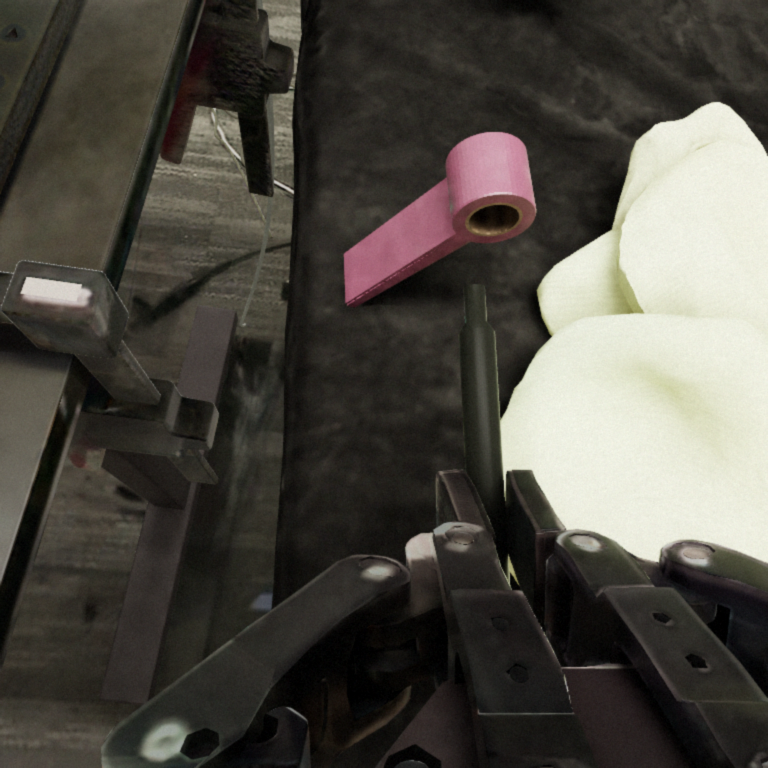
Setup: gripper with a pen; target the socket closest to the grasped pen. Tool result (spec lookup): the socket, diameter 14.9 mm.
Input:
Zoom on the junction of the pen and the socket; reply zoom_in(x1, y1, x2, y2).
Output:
zoom_in(290, 110, 610, 430)
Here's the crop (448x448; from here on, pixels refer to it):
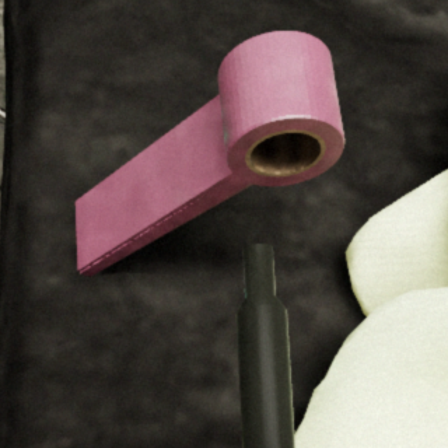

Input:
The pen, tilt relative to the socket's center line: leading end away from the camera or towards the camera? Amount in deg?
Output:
11° towards

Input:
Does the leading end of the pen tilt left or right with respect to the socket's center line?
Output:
right

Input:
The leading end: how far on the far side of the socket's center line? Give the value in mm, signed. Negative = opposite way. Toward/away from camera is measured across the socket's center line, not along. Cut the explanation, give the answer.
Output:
-5

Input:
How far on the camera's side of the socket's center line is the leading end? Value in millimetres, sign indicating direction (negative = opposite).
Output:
5

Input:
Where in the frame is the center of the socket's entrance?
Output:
(285, 154)

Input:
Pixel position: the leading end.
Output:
(257, 248)

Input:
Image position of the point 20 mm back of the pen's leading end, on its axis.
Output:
(263, 346)

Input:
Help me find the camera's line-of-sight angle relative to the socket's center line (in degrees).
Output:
56

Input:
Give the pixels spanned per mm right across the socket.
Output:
4.8

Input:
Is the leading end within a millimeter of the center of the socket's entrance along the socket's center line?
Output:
no

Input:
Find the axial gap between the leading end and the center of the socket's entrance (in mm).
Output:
24

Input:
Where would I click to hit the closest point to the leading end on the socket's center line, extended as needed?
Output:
(298, 254)

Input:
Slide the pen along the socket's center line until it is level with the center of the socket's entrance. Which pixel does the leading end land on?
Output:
(245, 146)

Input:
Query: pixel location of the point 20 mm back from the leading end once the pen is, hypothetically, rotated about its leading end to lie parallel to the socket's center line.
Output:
(268, 340)

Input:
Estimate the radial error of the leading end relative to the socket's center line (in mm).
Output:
9
